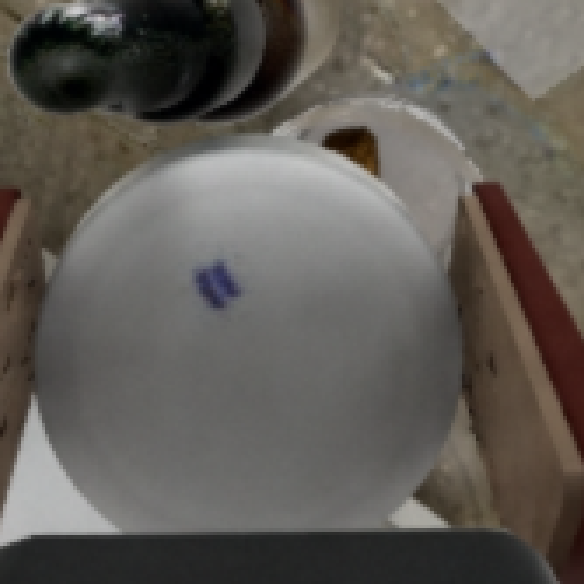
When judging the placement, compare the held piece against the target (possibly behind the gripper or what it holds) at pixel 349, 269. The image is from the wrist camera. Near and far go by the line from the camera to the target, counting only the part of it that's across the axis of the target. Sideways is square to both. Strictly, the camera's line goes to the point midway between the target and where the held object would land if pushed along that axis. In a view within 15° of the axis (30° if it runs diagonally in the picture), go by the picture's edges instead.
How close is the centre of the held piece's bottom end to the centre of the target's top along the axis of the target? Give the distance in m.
0.0267 m
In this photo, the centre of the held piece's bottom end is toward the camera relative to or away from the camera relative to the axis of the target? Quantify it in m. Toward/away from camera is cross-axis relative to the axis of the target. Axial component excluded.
Away, 0.0040 m
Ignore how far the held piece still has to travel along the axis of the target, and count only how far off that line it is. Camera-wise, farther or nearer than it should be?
Farther
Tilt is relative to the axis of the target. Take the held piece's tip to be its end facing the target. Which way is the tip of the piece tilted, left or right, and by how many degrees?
Left, 12 degrees
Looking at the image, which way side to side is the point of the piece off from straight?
Left
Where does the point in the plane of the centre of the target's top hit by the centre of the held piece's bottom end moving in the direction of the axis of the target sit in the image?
(283, 265)
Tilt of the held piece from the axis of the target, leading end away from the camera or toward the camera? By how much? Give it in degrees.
Away, 5°
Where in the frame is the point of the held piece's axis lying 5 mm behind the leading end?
(249, 350)
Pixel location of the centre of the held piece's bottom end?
(248, 333)
